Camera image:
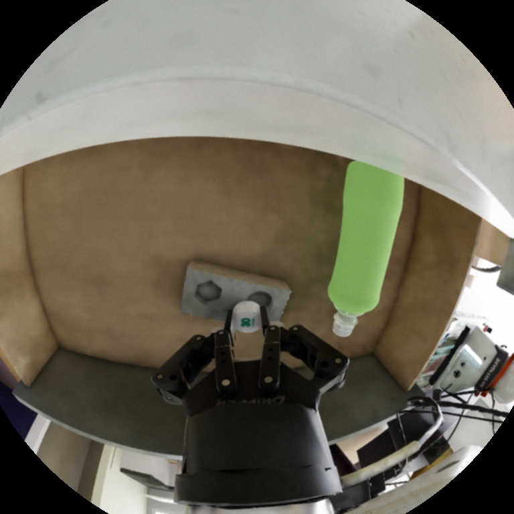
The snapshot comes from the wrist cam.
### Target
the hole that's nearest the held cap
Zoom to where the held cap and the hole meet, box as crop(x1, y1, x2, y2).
crop(190, 250, 290, 350)
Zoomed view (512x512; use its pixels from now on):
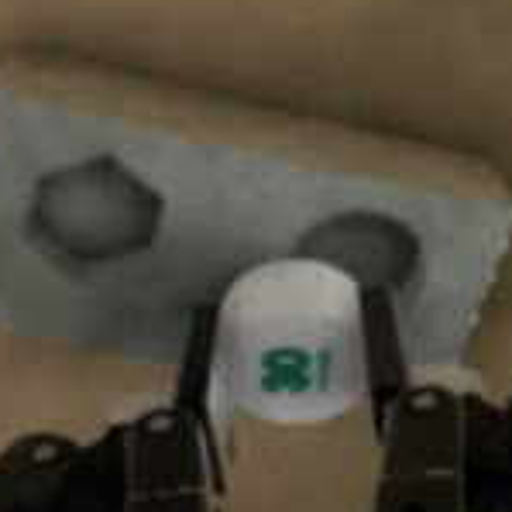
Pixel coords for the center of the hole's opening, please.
(354, 276)
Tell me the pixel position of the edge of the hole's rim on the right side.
(426, 257)
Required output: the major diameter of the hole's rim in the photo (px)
150
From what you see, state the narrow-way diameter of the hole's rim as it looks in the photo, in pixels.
125
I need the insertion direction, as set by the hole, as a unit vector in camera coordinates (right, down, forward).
[-0.15, -0.30, 0.94]
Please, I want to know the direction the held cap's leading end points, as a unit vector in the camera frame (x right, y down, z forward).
[-0.08, -0.41, 0.91]
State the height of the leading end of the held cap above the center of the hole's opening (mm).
8.7
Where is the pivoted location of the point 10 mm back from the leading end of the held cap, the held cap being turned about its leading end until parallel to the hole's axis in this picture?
(299, 346)
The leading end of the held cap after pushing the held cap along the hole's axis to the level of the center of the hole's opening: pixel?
(289, 296)
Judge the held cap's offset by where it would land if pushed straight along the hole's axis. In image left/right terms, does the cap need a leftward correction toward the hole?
No
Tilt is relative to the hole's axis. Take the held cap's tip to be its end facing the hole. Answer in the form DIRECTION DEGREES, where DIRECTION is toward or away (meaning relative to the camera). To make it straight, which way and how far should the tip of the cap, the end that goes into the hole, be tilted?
away 5
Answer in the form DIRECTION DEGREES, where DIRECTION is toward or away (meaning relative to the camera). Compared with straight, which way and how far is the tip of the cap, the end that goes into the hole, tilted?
toward 5
